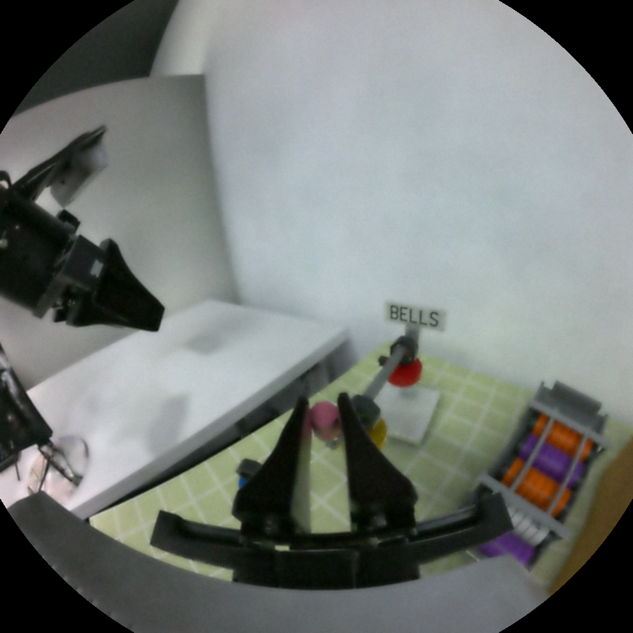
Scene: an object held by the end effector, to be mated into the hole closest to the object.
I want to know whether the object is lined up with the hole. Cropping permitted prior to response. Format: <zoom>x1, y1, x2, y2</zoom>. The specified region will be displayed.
<zoom>300, 410, 400, 510</zoom>
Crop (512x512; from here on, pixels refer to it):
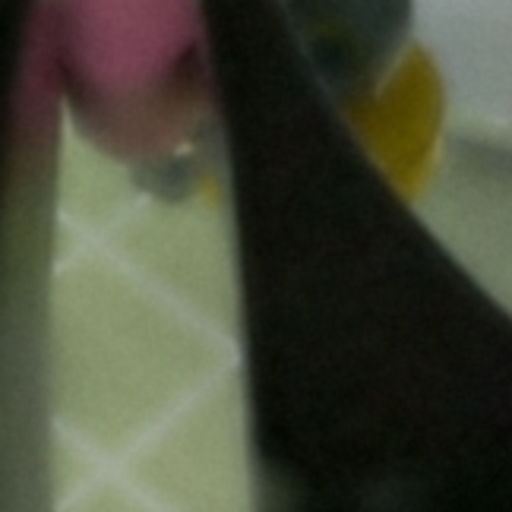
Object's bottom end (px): (149, 179)
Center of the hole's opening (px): (180, 134)
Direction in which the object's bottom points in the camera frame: [0.10, 0.77, 0.63]
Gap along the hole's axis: 2.7 mm
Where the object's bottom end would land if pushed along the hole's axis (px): (151, 191)
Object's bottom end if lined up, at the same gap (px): (178, 123)

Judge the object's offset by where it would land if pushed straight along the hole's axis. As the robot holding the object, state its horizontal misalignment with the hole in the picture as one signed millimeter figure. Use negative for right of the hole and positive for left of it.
+5.0 mm

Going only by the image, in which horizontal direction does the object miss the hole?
Leftward

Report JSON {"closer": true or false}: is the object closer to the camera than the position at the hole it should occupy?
{"closer": true}

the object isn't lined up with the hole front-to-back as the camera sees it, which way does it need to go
back, away from the camera

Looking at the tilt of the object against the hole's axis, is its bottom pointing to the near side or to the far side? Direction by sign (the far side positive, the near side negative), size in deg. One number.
15

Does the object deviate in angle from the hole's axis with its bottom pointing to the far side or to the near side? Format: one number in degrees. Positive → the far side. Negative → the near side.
15
